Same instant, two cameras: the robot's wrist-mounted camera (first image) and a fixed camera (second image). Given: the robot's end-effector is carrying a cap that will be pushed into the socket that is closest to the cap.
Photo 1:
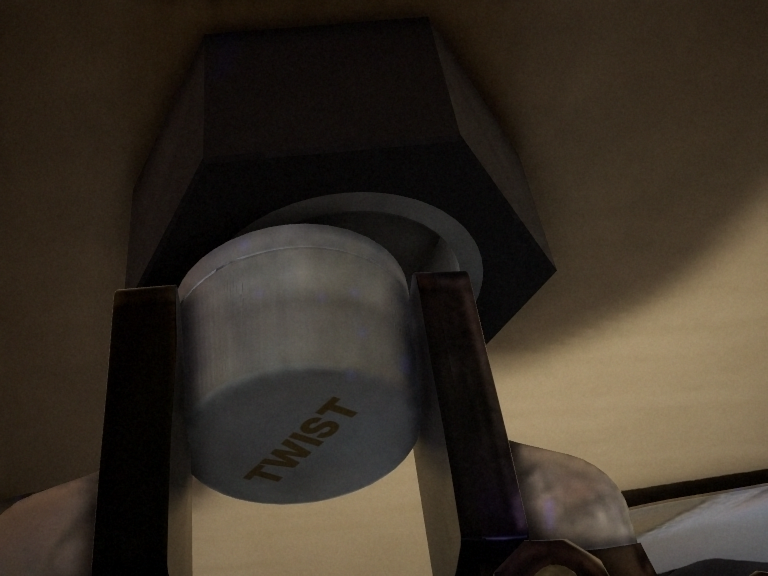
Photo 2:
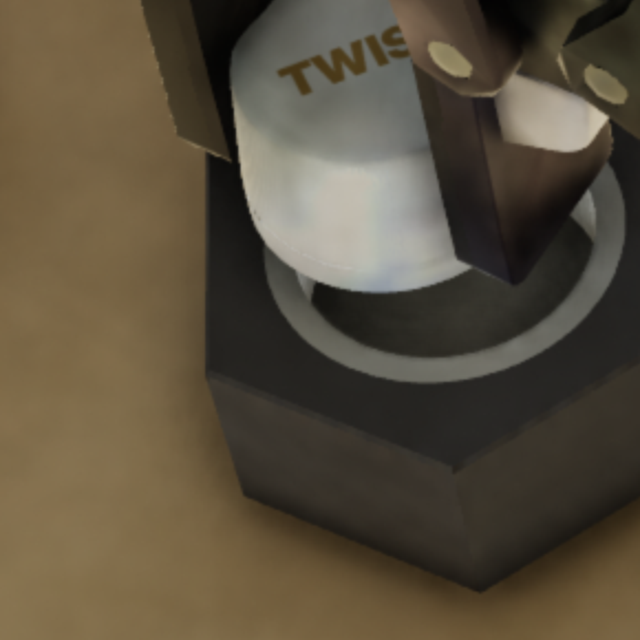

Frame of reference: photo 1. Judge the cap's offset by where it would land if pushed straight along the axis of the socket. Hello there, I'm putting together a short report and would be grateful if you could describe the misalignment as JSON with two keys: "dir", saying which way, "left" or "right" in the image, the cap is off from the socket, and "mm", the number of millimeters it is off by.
{"dir": "left", "mm": 7}
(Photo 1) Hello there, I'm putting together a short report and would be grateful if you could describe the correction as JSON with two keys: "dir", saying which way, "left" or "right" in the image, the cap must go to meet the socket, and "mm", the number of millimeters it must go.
{"dir": "right", "mm": 7}
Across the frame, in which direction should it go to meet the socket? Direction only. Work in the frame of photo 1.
right
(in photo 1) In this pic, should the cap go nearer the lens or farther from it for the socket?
Farther
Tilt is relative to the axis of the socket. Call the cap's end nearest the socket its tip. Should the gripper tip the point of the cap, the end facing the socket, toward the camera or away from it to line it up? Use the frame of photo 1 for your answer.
Toward the camera
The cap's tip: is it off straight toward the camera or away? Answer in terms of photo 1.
Away, by 2.0°.
